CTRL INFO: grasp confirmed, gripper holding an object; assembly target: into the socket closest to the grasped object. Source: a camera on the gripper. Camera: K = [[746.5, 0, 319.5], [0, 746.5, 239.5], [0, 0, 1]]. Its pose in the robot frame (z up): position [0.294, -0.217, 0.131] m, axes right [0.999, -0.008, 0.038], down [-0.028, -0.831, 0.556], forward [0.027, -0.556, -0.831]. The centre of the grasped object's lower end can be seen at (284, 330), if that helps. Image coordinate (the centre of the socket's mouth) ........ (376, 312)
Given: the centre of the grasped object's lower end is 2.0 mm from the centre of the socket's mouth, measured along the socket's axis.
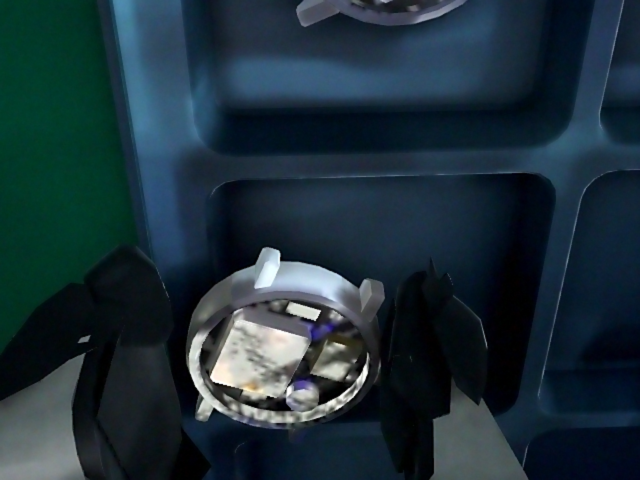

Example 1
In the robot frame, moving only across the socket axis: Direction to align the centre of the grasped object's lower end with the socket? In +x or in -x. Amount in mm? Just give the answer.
+x, 18 mm
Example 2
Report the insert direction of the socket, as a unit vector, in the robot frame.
[0.00, 0.00, -1.00]
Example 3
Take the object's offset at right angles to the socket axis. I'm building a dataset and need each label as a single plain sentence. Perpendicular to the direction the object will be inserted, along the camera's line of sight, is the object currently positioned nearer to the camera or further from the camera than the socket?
It is positioned further from the camera.
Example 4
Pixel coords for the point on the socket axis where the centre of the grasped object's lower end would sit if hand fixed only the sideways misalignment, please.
(377, 319)
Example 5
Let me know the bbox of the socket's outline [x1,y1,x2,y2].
[203, 172, 559, 425]
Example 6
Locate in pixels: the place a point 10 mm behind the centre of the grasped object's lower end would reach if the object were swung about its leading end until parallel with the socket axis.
(284, 365)
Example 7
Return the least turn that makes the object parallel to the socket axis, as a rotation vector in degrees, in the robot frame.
[-1, 0, 0]
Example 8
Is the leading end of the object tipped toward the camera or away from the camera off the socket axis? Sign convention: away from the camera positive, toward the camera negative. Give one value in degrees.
-1.0
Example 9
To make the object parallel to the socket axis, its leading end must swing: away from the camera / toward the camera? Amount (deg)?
Away, 1.0°
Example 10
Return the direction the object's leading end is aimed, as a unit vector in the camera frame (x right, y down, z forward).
[-0.04, -0.57, 0.82]
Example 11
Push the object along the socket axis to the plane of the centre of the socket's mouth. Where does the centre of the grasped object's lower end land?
(284, 324)
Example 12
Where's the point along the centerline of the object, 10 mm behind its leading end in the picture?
(284, 366)
